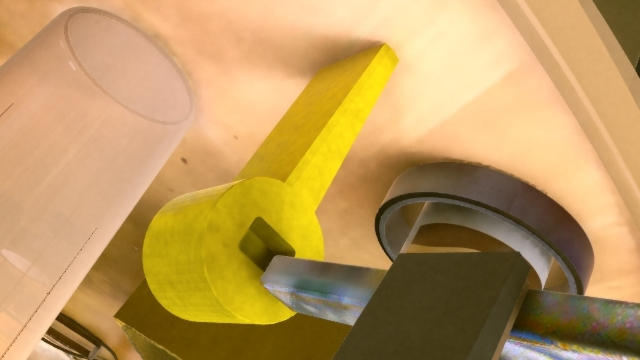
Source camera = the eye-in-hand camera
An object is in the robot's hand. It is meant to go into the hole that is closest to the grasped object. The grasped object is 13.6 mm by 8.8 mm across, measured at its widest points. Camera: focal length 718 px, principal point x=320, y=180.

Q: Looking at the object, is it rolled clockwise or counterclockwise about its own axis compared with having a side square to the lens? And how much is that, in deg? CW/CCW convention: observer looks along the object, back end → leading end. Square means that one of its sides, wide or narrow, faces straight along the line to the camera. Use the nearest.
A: clockwise, 24°
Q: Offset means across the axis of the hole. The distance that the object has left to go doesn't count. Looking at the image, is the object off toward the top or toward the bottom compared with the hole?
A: It's off toward the bottom of the image.
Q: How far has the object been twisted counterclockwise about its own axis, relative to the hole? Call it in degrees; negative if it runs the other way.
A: 4
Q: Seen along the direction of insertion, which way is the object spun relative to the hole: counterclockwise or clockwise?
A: It's spun counterclockwise.
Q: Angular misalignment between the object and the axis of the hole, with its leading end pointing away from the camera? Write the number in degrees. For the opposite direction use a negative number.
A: 2
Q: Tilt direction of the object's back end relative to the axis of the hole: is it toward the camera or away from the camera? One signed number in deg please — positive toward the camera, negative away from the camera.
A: 2
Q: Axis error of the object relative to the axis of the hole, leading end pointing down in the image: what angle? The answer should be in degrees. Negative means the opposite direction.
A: -7
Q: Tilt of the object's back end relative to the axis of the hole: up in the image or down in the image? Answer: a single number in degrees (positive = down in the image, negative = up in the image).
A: 7
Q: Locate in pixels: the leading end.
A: x=283, y=283
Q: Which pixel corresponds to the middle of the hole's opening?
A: x=267, y=249
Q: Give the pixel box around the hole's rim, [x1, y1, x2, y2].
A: [236, 213, 297, 284]
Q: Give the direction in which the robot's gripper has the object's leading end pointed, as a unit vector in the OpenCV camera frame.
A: [-0.60, 0.01, 0.80]
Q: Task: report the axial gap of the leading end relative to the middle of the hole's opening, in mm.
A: 5.4 mm
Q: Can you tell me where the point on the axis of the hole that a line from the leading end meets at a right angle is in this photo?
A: x=280, y=248
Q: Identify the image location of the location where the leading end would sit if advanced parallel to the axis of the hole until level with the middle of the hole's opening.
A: x=271, y=283
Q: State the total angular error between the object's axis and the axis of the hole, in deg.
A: 7°
